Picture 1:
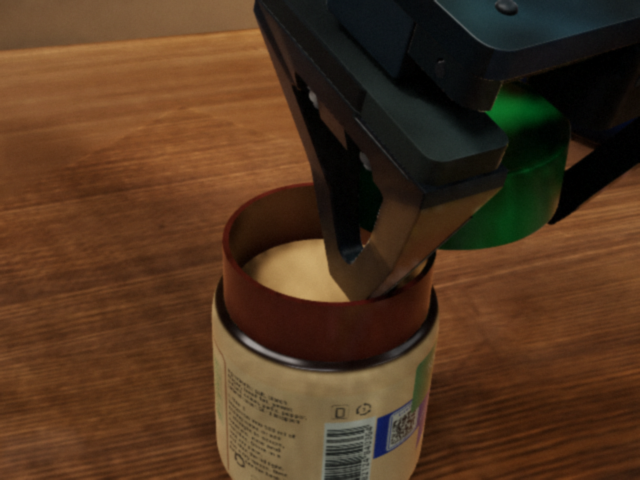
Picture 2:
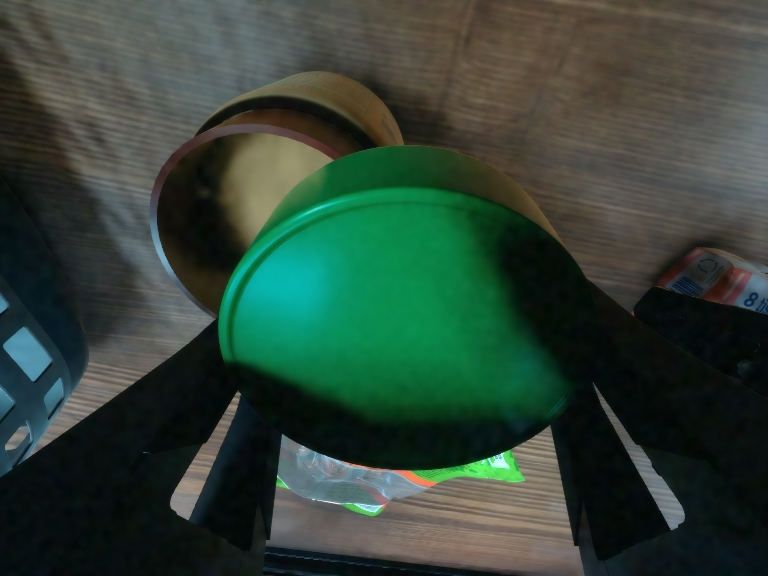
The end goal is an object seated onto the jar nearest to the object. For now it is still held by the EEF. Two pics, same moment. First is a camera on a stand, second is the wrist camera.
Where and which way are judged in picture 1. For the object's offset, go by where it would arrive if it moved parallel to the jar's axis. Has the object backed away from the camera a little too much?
Yes
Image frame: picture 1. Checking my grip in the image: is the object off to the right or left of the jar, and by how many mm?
Right, 29 mm
